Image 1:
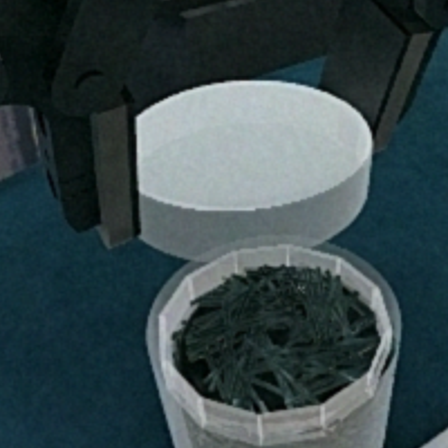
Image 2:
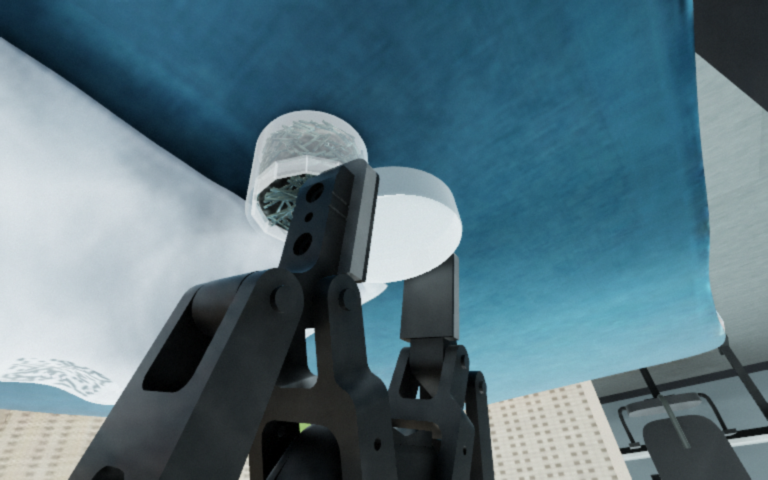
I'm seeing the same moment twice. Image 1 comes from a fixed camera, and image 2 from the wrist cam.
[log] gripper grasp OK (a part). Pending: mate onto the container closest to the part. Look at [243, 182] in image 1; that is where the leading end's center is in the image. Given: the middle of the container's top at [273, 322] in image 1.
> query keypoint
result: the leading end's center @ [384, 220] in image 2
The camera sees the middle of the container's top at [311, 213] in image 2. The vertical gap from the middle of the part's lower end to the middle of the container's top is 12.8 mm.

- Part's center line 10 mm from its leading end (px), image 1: [243, 143]
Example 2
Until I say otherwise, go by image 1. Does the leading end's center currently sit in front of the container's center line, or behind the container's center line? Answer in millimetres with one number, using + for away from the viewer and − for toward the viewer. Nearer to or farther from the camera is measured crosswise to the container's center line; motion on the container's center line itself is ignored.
30.2
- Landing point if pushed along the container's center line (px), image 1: [245, 228]
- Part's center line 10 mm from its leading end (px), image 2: [387, 241]
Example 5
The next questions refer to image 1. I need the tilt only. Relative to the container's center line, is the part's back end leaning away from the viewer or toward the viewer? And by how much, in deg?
Away, 1 degree
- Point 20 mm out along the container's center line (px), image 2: [309, 253]
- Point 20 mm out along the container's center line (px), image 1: [271, 246]
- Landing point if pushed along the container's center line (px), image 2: [381, 195]
